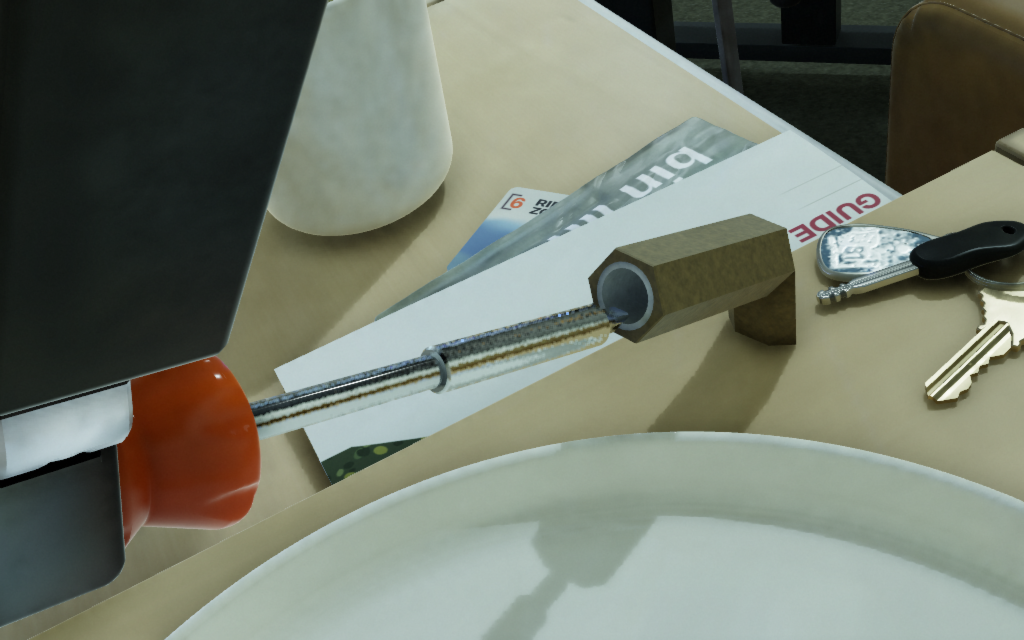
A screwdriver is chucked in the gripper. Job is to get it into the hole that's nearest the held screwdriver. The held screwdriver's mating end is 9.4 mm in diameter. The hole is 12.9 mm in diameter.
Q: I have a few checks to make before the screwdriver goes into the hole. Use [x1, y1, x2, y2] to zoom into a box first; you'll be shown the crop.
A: [510, 220, 670, 380]
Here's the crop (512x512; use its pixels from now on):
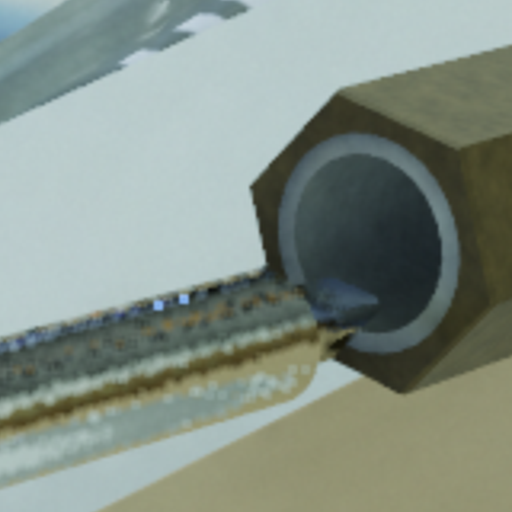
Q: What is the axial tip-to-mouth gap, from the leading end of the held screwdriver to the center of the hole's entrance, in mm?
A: 0.3
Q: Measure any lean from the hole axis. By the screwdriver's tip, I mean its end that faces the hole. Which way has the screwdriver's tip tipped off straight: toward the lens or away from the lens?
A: Toward the lens, by 3°.
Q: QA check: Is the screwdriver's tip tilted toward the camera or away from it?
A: The tip is tilted 3° toward the camera.
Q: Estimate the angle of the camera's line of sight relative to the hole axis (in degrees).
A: 38
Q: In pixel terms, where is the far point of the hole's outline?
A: (299, 265)
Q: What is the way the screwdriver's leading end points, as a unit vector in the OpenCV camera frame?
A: [0.72, -0.19, 0.67]
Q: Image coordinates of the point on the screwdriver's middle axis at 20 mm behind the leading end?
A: (183, 360)
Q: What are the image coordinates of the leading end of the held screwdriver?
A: (377, 305)
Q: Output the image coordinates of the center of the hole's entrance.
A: (366, 243)
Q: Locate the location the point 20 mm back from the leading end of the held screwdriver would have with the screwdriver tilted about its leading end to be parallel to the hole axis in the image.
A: (198, 364)
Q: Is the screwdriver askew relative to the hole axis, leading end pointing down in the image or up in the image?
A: down
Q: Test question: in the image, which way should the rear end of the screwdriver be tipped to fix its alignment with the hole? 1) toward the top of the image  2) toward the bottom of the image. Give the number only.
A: 2
